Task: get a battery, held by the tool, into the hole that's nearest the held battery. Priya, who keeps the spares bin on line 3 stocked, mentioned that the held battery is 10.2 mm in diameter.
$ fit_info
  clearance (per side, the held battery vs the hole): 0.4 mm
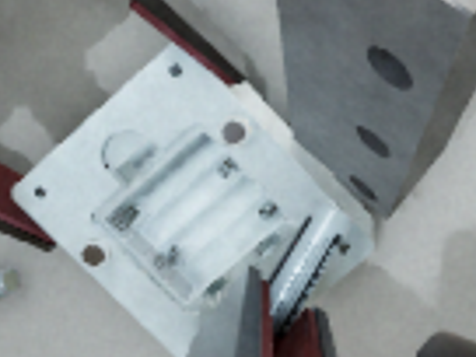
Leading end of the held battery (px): (336,207)
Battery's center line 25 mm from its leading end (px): (277,305)
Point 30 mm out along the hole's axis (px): (289,237)
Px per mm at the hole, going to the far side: 1.3
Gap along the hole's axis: 17.1 mm
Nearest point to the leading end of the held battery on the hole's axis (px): (327,194)
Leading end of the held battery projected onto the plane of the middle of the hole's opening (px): (380,156)

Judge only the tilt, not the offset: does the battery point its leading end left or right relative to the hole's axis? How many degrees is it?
Left, 10°

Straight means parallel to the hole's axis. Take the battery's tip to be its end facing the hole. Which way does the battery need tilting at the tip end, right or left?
Right

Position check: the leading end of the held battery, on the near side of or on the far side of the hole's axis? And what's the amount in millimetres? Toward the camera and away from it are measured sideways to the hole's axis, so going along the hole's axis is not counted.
Unclear from this view: somewhere between 2.0 mm to the near side and 9.0 mm to the far side. A closer look or another angle would help.

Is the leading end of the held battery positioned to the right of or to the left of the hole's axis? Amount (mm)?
Right, 3.8 mm

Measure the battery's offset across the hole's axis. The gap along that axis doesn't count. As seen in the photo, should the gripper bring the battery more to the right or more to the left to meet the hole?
It should bring it more to the left.

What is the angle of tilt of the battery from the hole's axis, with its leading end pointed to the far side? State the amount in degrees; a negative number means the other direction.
-9

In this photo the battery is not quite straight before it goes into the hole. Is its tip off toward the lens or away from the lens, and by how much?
Toward the lens, 9°
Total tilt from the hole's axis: 13°
